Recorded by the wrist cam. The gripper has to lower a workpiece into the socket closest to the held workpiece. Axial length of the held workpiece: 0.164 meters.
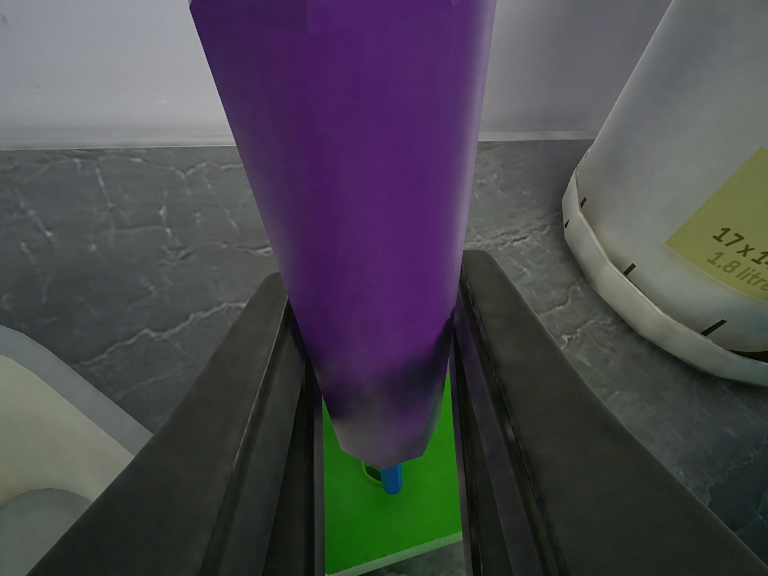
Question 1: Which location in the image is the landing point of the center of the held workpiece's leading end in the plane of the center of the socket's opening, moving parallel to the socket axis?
(391, 488)
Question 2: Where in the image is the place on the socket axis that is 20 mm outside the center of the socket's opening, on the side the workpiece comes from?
(398, 436)
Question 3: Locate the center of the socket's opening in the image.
(381, 461)
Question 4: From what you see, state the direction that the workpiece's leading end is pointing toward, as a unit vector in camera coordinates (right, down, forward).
[0.04, 0.60, 0.80]
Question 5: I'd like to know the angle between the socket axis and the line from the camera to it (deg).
20°
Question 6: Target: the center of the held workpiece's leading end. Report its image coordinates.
(392, 486)
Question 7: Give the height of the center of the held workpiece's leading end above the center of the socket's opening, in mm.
1.7 mm
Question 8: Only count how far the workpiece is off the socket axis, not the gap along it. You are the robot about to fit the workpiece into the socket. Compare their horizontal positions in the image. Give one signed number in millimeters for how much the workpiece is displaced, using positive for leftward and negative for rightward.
-2.6 mm
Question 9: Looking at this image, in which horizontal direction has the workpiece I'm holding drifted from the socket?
To the right.
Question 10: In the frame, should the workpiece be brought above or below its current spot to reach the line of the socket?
Above
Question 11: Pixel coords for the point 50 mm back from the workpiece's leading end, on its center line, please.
(384, 409)
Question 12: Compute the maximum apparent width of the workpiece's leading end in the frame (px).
19 px
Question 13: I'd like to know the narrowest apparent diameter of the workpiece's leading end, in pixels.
18 px
